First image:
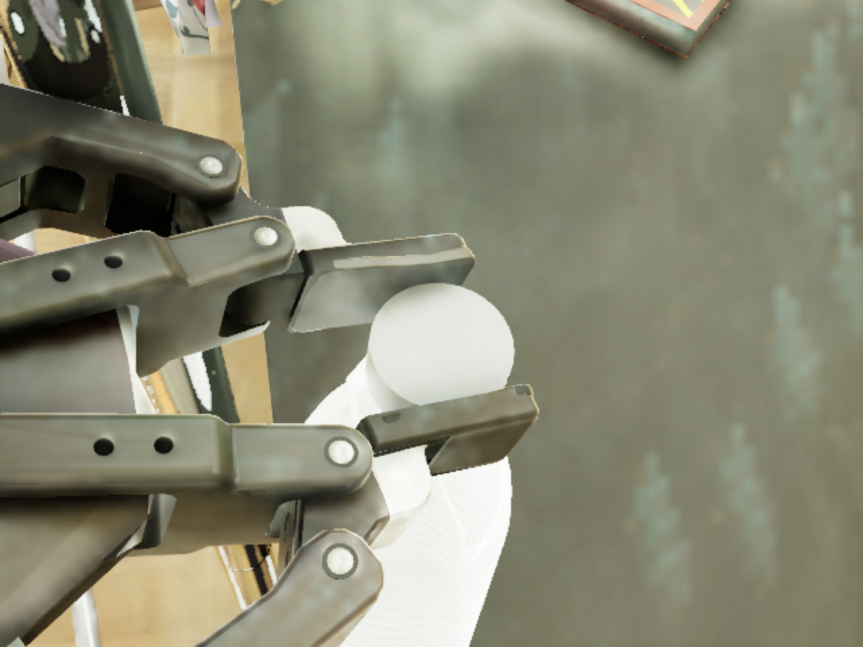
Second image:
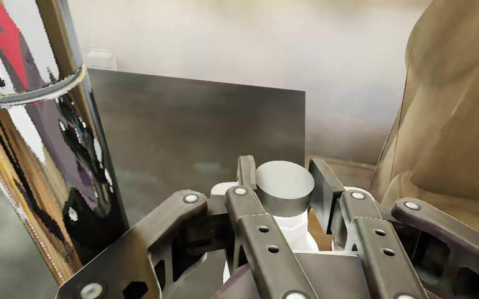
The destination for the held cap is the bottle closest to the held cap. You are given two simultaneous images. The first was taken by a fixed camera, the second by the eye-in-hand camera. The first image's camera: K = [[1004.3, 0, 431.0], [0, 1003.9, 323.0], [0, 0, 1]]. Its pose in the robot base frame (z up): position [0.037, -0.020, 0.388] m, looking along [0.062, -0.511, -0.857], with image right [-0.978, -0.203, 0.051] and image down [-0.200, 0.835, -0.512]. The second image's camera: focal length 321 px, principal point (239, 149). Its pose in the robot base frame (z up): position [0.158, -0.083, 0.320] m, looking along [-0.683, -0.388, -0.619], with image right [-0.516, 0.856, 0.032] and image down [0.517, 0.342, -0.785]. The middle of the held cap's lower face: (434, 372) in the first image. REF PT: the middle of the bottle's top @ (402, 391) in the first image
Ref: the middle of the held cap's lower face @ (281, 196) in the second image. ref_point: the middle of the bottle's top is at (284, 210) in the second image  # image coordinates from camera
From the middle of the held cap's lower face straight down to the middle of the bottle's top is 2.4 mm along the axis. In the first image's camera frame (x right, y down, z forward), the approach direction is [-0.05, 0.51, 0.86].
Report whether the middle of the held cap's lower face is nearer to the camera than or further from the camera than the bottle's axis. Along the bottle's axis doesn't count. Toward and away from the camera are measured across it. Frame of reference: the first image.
further
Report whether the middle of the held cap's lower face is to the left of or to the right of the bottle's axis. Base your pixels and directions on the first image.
right
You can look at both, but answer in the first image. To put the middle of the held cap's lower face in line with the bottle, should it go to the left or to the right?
left
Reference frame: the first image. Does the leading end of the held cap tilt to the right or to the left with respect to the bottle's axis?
left
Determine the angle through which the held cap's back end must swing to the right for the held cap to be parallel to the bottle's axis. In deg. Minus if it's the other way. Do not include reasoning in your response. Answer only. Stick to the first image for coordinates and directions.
-4
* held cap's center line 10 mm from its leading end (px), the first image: (441, 349)
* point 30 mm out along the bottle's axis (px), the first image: (406, 318)
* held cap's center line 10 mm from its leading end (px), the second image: (283, 181)
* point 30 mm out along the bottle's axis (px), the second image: (292, 165)
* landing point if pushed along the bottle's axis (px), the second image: (280, 199)
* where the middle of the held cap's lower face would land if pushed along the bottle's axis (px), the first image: (434, 377)
